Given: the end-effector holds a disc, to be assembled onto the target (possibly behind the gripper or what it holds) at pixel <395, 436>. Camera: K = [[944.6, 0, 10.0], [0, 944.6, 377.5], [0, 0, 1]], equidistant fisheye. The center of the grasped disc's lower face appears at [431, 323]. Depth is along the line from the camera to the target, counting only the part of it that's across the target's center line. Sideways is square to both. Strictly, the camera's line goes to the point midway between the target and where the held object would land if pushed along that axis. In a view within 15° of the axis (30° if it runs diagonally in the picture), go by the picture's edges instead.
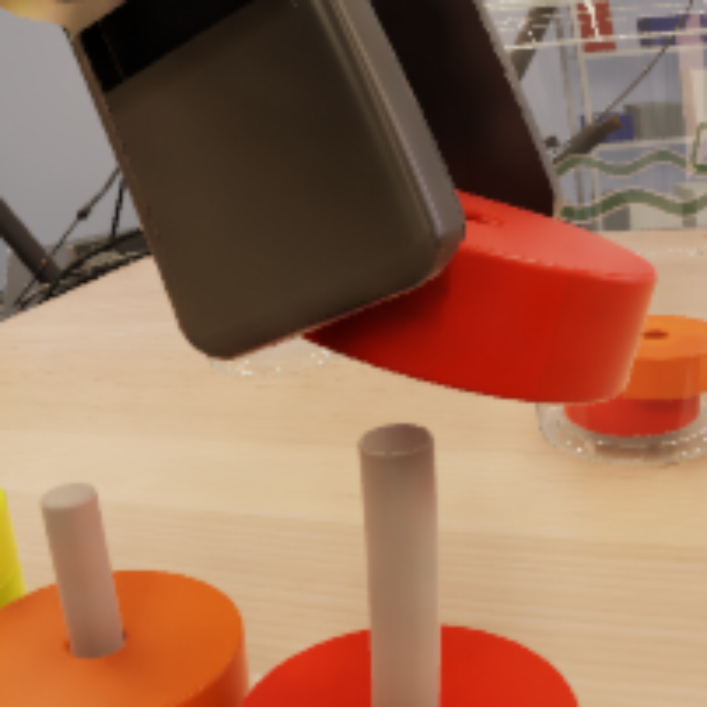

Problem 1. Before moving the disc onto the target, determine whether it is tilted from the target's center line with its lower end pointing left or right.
left

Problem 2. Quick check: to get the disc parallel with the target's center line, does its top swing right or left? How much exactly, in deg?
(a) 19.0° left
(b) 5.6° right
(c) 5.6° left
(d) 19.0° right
a

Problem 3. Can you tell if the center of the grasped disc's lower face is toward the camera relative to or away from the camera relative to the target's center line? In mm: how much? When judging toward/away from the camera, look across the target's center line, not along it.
away, 5 mm

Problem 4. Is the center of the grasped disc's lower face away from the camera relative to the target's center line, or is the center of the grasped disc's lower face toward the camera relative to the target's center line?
away

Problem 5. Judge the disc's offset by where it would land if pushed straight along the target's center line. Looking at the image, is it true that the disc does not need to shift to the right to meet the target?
Yes

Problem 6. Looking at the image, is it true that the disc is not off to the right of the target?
No
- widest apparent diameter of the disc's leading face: 409 px
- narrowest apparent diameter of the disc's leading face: 100 px
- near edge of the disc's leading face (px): [443, 389]
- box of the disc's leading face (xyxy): [230, 262, 626, 407]
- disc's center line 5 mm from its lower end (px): [443, 268]
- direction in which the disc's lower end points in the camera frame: [-0.11, 0.92, 0.37]
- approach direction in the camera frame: [0.20, 0.95, 0.25]
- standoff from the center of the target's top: 8 mm
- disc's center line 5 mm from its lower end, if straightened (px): [425, 267]
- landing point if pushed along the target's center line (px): [437, 412]
